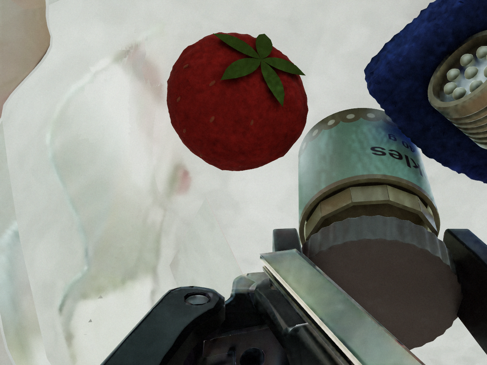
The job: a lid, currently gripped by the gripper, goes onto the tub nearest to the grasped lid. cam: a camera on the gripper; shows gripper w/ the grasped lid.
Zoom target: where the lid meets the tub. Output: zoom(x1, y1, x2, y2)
zoom(247, 125, 487, 365)
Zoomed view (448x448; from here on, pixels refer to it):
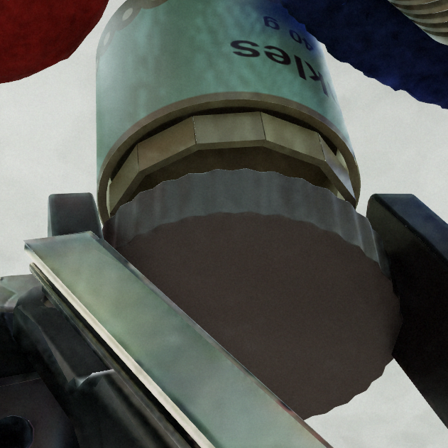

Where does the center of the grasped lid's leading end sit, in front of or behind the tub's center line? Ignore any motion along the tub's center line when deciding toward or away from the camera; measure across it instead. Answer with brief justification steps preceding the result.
Leading end at x=234, y=283, tub at x=230, y=230
Gap along the axis ≈ 13.6 mm
Pushed straight on, it lands at x=225, y=223
Its miss has a component of 7.7 px toward the viewer
Scale that way ≈ 3.94 px/mm
Offset = 7.7 / 3.94 = 2.0 mm
Answer: In front

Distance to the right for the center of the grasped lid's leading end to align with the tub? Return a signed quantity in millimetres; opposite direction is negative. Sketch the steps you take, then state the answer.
Leading end at x=234, y=283, tub at x=230, y=230
Gap along the axis ≈ 13.6 mm
Pushed straight on, it lands at x=225, y=223
Its miss has a component of 4.2 px to the left
Scale that way ≈ 5.86 px/mm
Offset = 4.2 / 5.86 = 0.7 mm
Answer: 0.7

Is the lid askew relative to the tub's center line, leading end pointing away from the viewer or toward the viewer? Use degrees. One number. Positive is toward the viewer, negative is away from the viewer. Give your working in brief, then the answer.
If it were straight, the lid would be seen about 50° from end-on
It's seen about 45° from end-on
Its tail end leans 50 - 45 = 5° toward the viewer, so its leading end points away from the viewer
Answer: -5

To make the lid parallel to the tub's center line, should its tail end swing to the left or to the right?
Right

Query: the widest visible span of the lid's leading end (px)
306

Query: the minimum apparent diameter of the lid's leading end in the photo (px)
213

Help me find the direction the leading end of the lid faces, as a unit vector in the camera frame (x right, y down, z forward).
[0.15, -0.58, 0.80]
